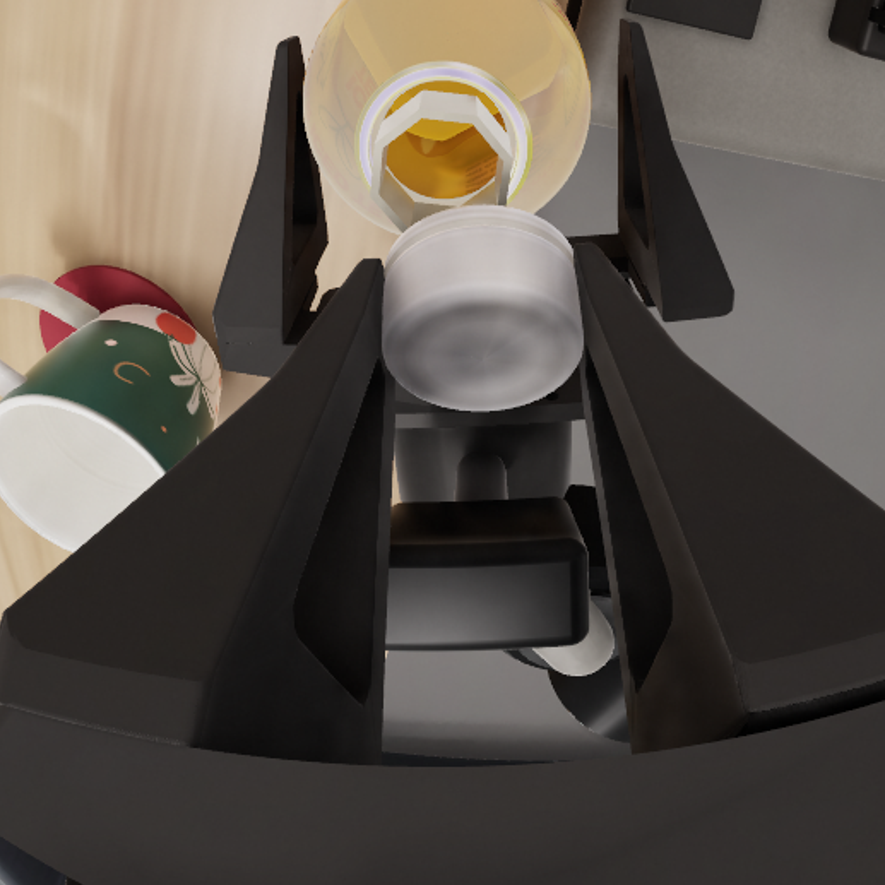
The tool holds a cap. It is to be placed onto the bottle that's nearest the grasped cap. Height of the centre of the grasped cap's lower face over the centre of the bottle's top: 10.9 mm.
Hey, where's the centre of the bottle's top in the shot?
(440, 178)
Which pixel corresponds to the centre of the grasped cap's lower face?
(480, 278)
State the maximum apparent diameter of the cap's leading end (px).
194 px
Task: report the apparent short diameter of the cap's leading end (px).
135 px
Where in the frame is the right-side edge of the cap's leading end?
(576, 276)
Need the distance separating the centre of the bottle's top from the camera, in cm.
12.7 cm
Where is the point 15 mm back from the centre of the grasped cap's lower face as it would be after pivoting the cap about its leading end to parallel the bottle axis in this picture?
(482, 328)
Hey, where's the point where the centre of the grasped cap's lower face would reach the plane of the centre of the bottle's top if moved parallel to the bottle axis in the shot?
(479, 247)
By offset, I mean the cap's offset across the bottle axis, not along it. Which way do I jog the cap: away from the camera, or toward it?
toward
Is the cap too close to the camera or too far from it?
Too far
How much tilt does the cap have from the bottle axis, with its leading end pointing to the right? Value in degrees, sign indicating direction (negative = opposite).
-1
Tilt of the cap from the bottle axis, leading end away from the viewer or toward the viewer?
toward
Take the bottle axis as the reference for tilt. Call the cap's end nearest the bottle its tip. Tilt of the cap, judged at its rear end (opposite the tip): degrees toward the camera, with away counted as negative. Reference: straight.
-18°
